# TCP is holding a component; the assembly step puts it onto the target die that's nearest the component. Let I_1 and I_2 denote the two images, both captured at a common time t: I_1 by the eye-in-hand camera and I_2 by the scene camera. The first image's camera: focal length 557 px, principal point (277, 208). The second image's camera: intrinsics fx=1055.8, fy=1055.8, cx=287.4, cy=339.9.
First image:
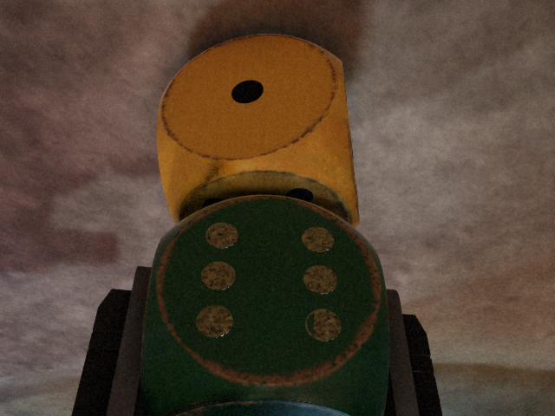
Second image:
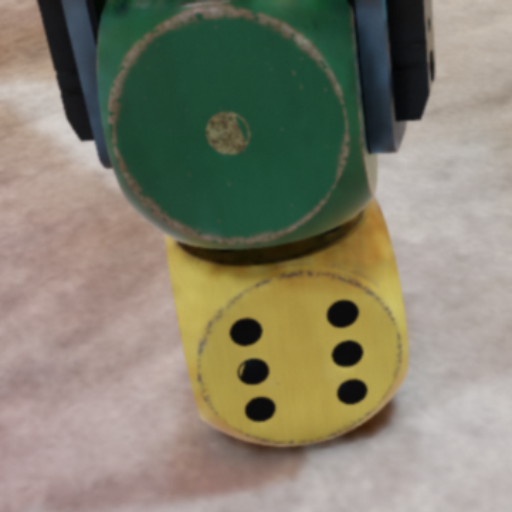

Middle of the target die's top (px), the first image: (265, 225)
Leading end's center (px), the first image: (265, 251)
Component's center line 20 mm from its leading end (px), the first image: (263, 317)
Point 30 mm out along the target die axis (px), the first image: (265, 331)
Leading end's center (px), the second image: (265, 206)
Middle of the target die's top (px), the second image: (270, 213)
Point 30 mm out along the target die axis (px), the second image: (250, 86)
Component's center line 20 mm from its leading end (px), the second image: (251, 117)
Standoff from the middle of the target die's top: 5 mm
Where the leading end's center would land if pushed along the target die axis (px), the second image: (268, 225)
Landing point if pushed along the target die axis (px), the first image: (265, 236)
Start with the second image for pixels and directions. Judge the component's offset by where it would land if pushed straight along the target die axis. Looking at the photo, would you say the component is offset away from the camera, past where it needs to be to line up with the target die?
No
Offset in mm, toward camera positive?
6 mm
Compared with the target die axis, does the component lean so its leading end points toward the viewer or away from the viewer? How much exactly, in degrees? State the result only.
5° toward
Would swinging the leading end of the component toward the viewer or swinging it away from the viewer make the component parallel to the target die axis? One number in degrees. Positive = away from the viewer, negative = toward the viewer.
5
